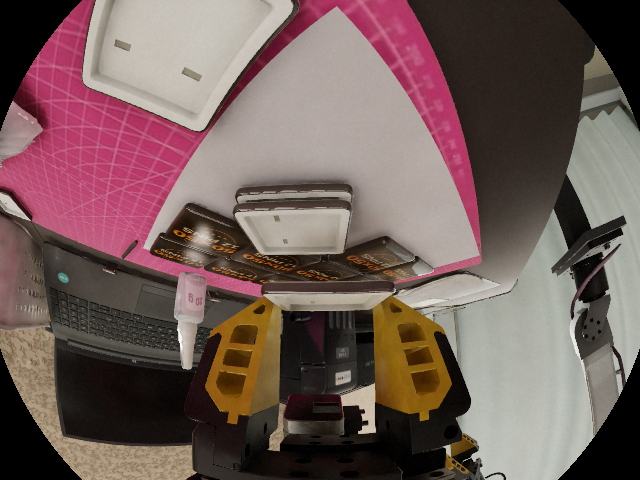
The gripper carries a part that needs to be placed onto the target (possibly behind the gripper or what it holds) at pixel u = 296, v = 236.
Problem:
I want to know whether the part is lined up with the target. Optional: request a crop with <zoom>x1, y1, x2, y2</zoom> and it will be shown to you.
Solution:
<zoom>210, 100, 490, 380</zoom>
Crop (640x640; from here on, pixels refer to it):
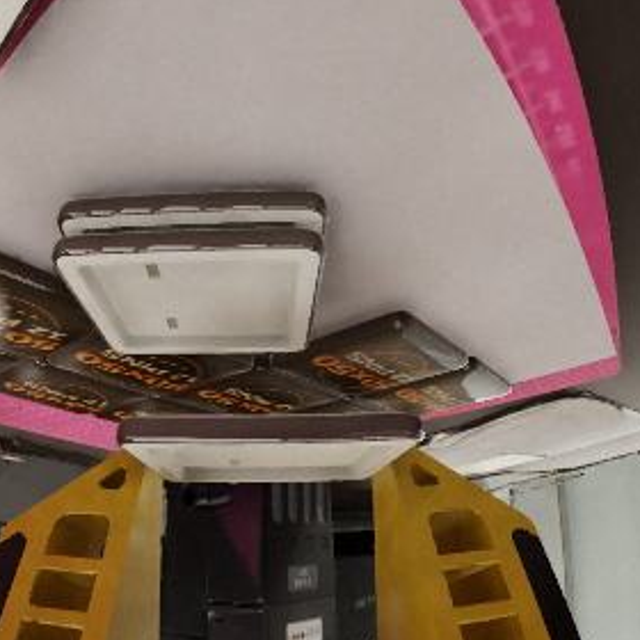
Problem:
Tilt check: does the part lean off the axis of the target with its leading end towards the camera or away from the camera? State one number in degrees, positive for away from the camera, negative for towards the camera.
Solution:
0
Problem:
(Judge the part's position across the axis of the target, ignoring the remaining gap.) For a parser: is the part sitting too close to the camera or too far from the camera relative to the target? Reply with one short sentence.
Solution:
It is too far from the camera.
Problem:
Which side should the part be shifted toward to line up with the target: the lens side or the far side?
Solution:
the lens side
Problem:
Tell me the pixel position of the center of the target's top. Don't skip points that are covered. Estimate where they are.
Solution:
(197, 312)
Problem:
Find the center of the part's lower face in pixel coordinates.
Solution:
(268, 436)
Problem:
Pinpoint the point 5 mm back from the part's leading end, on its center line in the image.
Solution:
(268, 461)
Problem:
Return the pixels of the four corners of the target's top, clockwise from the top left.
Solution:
(42, 254), (330, 246), (308, 353), (113, 356)
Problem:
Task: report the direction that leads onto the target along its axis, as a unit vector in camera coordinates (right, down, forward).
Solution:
[-0.01, -0.91, 0.42]
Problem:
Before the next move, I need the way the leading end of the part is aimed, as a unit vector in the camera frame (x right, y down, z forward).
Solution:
[0.00, -0.91, 0.41]
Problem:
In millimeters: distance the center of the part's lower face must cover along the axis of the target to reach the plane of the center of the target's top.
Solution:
26.0 mm
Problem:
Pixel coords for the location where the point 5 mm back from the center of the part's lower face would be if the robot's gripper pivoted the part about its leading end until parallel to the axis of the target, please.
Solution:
(269, 461)
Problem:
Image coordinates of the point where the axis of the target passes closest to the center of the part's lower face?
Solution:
(193, 433)
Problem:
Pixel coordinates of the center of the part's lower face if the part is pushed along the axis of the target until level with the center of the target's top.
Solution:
(266, 318)
